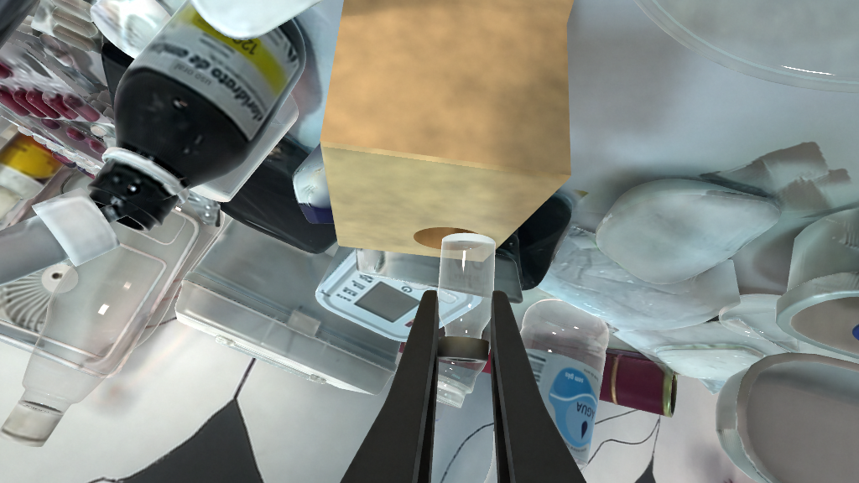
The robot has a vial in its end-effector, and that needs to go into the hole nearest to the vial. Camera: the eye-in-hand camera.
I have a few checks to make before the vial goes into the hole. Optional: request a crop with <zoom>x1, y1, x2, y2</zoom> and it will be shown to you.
<zoom>360, 200, 550, 390</zoom>
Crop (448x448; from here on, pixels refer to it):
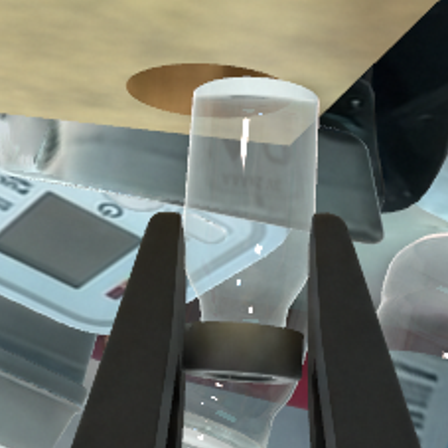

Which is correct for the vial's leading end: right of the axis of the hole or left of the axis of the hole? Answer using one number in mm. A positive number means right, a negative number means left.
6

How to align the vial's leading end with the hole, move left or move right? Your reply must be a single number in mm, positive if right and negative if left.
-6

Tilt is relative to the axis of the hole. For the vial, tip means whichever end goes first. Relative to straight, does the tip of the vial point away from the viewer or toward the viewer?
away
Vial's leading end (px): [255, 99]
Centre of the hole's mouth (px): [209, 92]
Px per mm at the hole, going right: 7.8
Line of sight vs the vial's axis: 70°

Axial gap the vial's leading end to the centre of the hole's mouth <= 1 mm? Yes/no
Yes
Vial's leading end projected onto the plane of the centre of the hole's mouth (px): [255, 95]
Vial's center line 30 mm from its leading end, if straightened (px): [244, 340]
